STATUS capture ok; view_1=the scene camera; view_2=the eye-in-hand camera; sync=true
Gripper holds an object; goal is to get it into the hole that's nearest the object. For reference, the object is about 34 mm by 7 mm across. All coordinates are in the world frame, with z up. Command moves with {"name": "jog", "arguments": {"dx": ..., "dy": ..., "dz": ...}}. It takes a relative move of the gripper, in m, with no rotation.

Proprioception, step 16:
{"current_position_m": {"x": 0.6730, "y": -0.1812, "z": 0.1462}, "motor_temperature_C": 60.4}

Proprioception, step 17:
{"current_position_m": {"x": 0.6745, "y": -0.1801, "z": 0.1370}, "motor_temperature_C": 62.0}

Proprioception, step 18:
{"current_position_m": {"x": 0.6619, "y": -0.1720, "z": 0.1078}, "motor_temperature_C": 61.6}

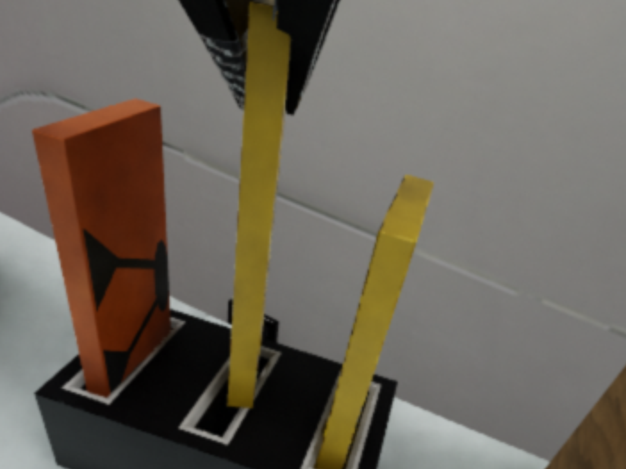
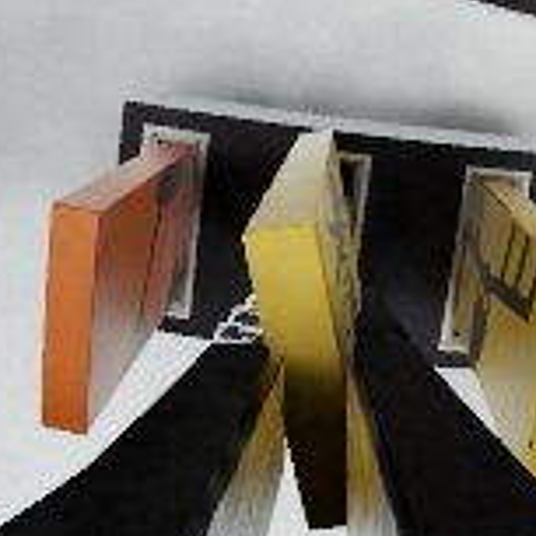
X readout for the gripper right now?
0.6619
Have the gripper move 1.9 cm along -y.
{"name": "jog", "arguments": {"dx": 0.0000, "dy": -0.0190, "dz": 0.0000}}
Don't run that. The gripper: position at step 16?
{"x": 0.6730, "y": -0.1812, "z": 0.1462}
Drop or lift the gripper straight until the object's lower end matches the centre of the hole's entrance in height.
{"name": "jog", "arguments": {"dx": 0.0000, "dy": 0.0000, "dz": -0.0006}}
